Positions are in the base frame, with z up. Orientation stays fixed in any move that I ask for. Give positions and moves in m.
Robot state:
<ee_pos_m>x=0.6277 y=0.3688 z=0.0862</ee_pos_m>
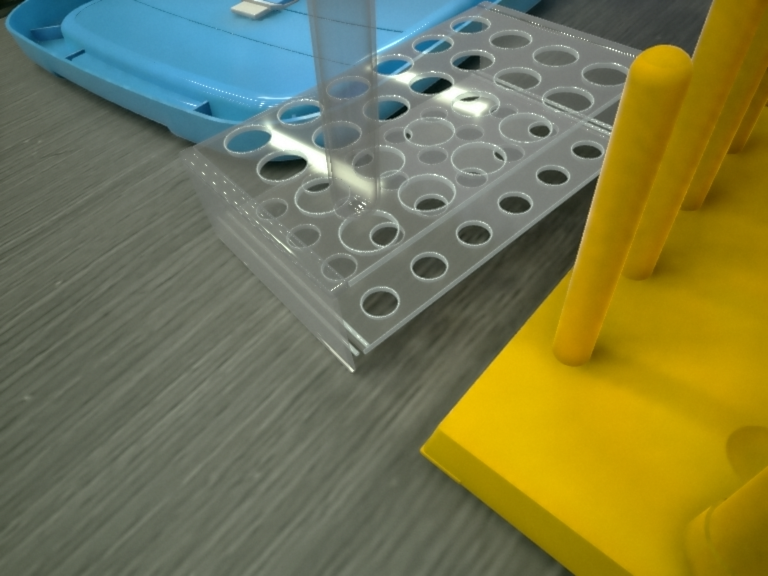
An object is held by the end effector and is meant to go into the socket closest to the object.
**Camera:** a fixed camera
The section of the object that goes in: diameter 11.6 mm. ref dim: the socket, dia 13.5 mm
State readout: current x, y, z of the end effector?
x=0.6277 y=0.3688 z=0.0862
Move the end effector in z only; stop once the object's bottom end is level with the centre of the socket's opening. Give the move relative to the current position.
x=0.0000 y=0.0000 z=-0.0010
